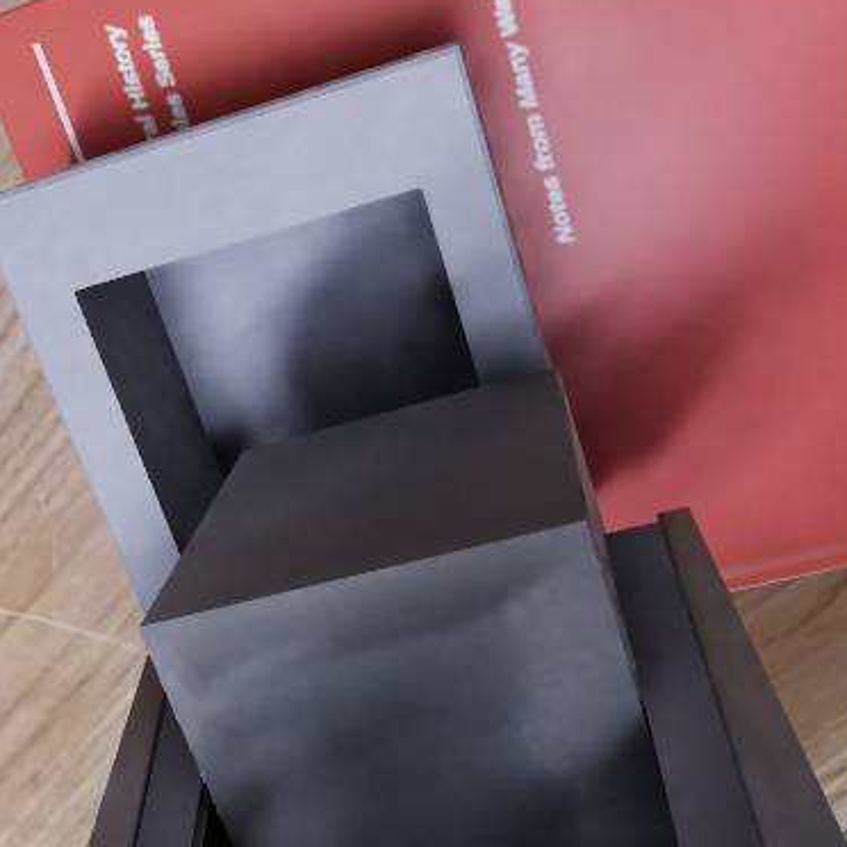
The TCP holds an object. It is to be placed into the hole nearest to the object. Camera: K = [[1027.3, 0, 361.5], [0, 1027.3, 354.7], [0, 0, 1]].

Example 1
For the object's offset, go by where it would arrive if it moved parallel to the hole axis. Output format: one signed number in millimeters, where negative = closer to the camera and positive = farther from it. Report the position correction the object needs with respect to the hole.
-19.5
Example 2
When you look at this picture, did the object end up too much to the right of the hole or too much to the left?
right
